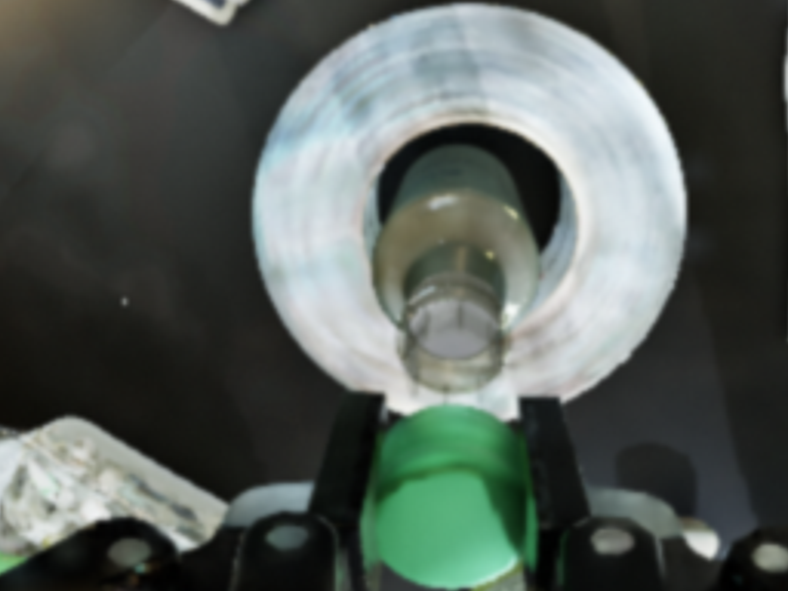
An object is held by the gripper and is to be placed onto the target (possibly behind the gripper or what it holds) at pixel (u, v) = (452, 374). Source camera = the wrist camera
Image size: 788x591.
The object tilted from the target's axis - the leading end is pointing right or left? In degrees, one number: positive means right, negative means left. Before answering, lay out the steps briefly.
Leading end at [451, 466]
10 mm back along its center line: [451, 499]
If it were straight, that would be at [450, 499]
The difference has a component of 0.6 px right
At about 6.35 px/mm, that's 0.6 / 6.35 = 0.1 mm
Its back end leans asin(0.1 / 10) = 1° that way, so its leading end points left
=> -1
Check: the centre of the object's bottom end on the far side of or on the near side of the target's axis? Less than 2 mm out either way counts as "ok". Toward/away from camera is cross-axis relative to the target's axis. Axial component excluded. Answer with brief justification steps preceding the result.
Leading end at [451, 466], target at [452, 374]
Gap along the axis ≈ 24.5 mm
Pushed straight on, it lands at [452, 400]
Its miss has a component of 25.6 px to the far side
Scale that way ≈ 4.43 px/mm
Offset = 25.6 / 4.43 = 5.8 mm
=> far side
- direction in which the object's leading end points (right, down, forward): [-0.04, -0.17, 0.98]
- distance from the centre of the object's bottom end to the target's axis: 5.8 mm
